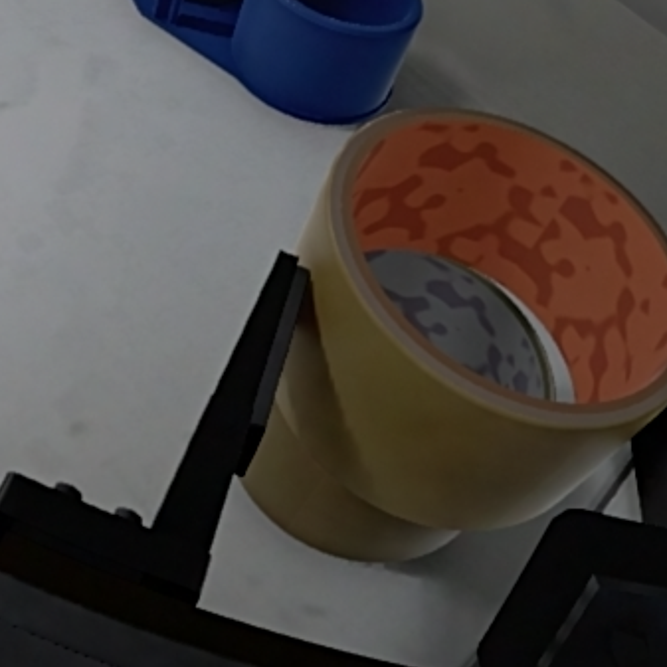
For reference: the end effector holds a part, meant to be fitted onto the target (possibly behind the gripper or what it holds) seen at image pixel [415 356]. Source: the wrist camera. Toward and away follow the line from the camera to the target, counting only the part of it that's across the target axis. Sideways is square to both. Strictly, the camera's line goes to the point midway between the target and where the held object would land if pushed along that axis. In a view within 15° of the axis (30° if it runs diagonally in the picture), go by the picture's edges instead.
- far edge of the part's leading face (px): [503, 271]
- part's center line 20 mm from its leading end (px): [473, 321]
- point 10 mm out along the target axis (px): [429, 336]
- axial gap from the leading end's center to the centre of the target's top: 14.5 mm
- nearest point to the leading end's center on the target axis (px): [435, 326]
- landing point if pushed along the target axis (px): [417, 397]
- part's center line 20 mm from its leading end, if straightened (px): [472, 322]
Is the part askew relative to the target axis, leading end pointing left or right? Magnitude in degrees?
0°
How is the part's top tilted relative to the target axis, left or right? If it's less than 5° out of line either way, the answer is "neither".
neither
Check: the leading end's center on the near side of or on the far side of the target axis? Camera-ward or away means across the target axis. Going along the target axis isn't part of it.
near side
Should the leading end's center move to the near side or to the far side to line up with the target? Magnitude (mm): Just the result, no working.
10.8 mm to the far side
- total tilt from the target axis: 2°
